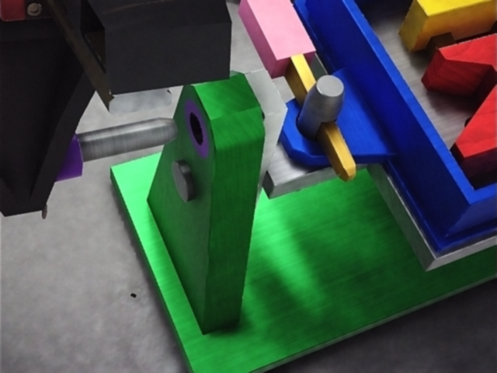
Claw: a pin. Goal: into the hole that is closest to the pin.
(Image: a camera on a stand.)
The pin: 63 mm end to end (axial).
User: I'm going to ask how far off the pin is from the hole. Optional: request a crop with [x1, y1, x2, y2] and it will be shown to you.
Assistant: [70, 60, 220, 210]
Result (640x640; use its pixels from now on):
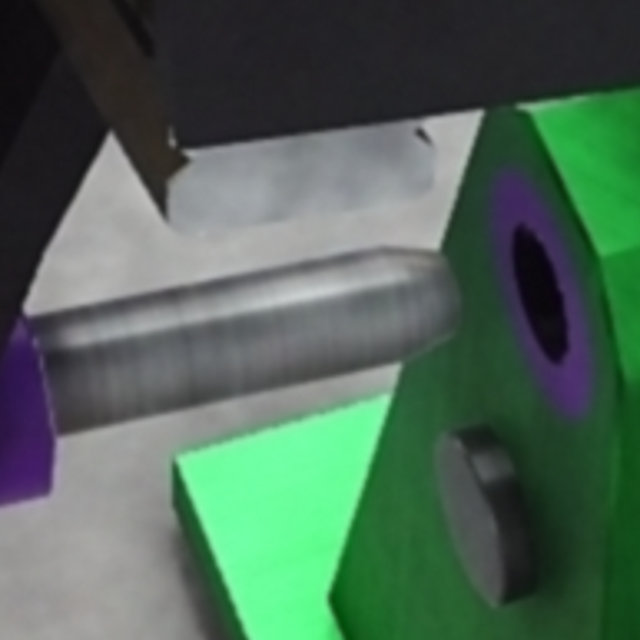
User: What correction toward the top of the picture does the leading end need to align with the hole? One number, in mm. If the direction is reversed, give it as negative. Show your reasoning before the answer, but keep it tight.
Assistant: Leading end at x=446, y=292, hole at x=541, y=293
Gap along the axis ≈ 6.9 mm
Pushed straight in, it lands at x=541, y=263
Its miss has a component of 29.3 px toward the top of the picture
Scale that way ≈ 14.71 px/mm
Offset = 29.3 / 14.71 = 2.0 mm
Answer: -2.0
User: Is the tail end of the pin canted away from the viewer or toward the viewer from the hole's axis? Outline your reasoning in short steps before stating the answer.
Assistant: Leading end at x=446, y=292
20 mm back along its center line: x=159, y=352
If it were straight, that would be at x=162, y=378
The difference has a component of 3.4 px toward the viewer
At about 2.57 px/mm, that's 3.4 / 2.57 = 1.3 mm
Its tail end leans asin(1.3 / 20) = 4° that way, so its leading end points away from the viewer
Answer: Toward
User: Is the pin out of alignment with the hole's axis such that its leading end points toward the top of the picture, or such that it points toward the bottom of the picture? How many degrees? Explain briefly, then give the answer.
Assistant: Leading end at x=446, y=292
20 mm back along its center line: x=159, y=352
If it were straight, that would be at x=162, y=378
The difference has a component of 25.3 px toward the top of the picture
At about 15.43 px/mm, that's 25.3 / 15.43 = 1.6 mm
Its tail end leans asin(1.6 / 20) = 5° that way, so its leading end points toward the bottom of the picture
Answer: 5 degrees down
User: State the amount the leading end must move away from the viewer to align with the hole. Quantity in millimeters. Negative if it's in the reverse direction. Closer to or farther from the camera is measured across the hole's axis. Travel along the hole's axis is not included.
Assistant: 2.0
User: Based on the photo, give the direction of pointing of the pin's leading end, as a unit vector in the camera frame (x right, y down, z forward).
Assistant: [0.89, -0.23, 0.39]
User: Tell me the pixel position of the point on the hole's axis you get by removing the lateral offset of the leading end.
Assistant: x=448, y=322
